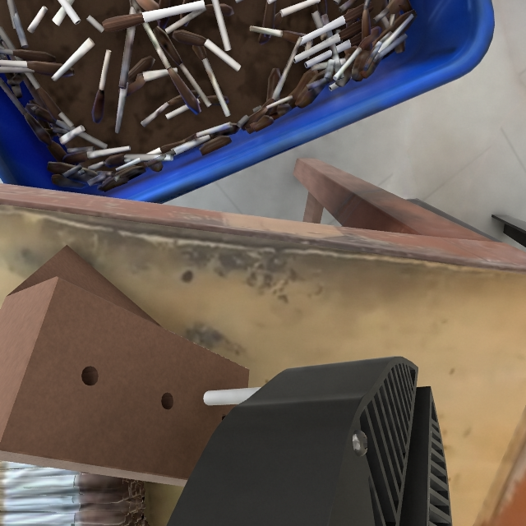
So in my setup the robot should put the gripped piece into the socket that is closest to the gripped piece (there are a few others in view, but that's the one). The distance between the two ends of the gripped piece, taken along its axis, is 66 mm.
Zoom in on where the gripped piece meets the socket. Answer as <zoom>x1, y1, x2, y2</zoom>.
<zoom>110, 320, 270, 480</zoom>
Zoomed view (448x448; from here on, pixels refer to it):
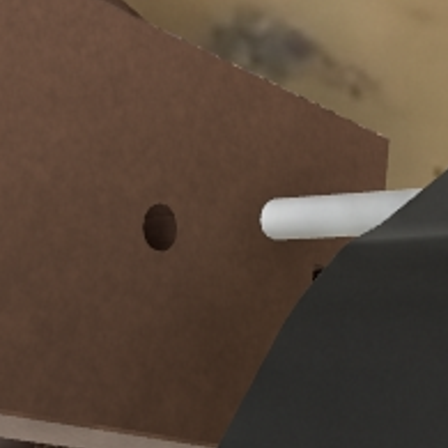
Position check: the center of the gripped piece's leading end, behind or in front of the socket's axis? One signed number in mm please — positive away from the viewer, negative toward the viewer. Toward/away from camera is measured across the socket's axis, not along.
-3
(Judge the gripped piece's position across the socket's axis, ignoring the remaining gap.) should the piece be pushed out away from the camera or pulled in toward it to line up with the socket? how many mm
pushed out away from the camera, 3 mm
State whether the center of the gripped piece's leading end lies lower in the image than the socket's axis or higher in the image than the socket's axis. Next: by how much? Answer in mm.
1 mm lower
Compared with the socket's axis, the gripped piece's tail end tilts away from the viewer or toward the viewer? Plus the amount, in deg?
2° toward
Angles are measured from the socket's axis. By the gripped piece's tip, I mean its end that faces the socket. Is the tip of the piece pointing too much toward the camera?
No
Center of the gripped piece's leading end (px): [273, 219]
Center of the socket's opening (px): [160, 227]
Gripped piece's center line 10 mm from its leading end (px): [336, 215]
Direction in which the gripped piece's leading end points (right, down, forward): [-0.80, 0.22, 0.56]
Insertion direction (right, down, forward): [-0.82, 0.25, 0.52]
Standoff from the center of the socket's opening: 22 mm
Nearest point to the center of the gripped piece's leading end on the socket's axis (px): [288, 213]
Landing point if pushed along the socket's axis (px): [144, 233]
